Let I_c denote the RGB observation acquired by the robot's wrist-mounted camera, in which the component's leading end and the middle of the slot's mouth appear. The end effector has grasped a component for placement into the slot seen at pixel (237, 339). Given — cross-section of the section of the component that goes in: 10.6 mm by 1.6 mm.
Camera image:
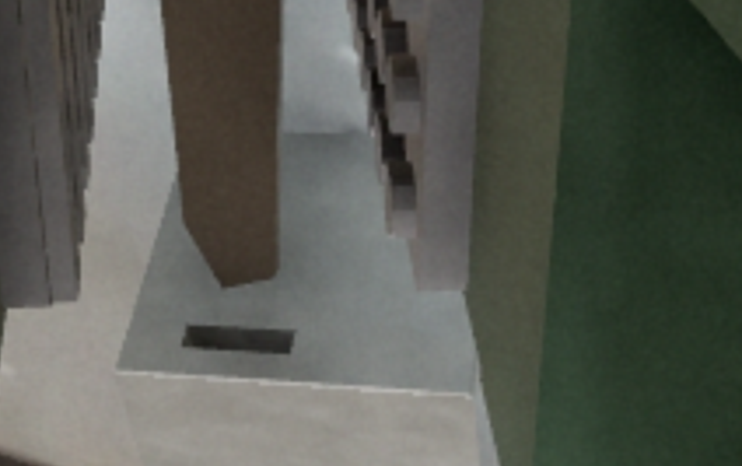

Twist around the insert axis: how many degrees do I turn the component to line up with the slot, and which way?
6°, counterclockwise
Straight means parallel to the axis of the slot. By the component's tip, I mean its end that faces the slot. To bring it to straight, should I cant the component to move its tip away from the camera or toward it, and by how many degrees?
Tip toward the camera, 5°
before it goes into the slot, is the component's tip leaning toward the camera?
no
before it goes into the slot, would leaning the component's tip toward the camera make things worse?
no
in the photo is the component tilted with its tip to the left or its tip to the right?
left
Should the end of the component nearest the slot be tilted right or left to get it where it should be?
right
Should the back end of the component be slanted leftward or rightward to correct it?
It should be slanted leftward.
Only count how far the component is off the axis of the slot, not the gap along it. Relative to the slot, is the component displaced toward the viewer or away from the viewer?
Away from the viewer
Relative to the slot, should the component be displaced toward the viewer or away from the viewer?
Toward the viewer
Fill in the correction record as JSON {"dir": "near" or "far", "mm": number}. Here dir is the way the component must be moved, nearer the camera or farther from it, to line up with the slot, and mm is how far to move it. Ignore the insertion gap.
{"dir": "near", "mm": 5.4}
